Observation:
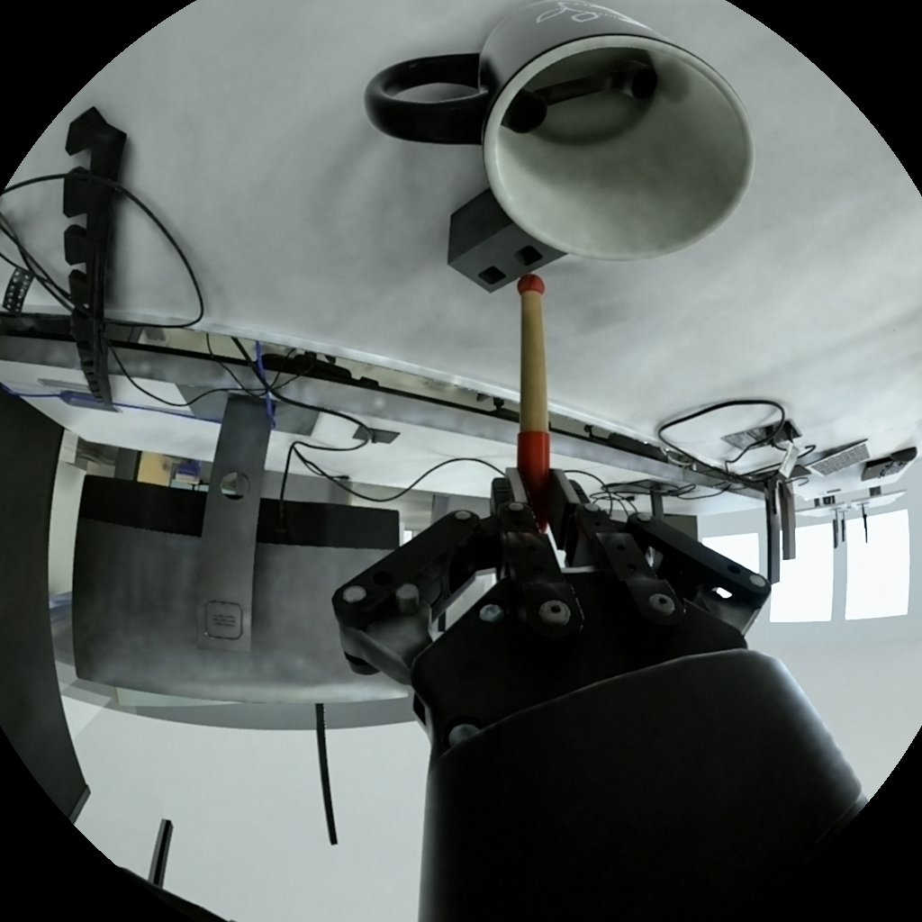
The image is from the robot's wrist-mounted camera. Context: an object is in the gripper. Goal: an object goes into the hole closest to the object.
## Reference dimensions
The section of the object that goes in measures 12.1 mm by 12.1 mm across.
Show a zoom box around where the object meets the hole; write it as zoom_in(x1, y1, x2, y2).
zoom_in(430, 240, 570, 380)
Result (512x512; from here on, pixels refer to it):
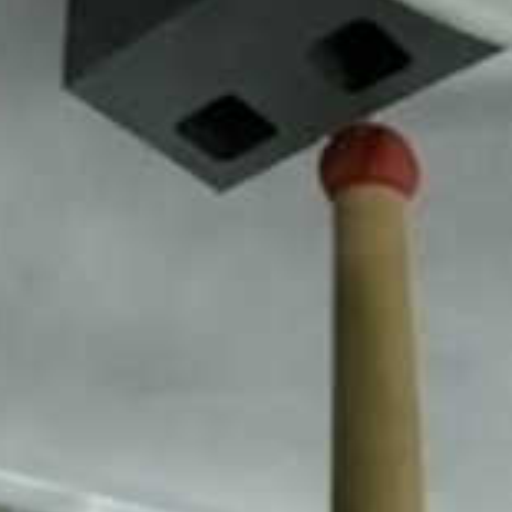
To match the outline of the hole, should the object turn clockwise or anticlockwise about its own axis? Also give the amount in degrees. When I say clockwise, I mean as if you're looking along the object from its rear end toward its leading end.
1.2° anticlockwise
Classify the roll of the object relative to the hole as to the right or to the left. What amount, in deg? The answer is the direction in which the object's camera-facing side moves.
1.2° right
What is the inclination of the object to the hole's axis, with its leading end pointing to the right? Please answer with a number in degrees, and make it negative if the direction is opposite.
2.3
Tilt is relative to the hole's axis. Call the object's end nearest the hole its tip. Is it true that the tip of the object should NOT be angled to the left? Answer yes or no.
no
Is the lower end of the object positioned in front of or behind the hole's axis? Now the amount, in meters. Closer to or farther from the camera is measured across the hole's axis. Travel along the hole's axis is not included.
0.0075 m behind
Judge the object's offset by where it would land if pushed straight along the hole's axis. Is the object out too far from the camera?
Yes
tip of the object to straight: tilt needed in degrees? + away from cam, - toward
+7.4°
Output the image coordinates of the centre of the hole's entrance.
(357, 56)
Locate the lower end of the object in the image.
(367, 137)
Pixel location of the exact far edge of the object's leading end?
(370, 158)
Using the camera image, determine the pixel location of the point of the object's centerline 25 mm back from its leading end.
(373, 280)
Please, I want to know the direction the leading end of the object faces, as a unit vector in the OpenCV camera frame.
[0.04, -0.99, 0.10]
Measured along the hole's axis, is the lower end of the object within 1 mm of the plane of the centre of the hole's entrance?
no
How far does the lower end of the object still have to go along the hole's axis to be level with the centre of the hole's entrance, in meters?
0.0100 m
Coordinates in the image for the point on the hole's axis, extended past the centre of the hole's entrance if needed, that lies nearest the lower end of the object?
(362, 103)
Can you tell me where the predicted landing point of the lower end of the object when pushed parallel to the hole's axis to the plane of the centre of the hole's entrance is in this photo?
(363, 90)
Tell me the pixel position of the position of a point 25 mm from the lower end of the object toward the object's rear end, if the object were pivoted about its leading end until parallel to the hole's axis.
(379, 268)
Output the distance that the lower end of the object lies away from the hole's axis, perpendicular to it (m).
0.0075
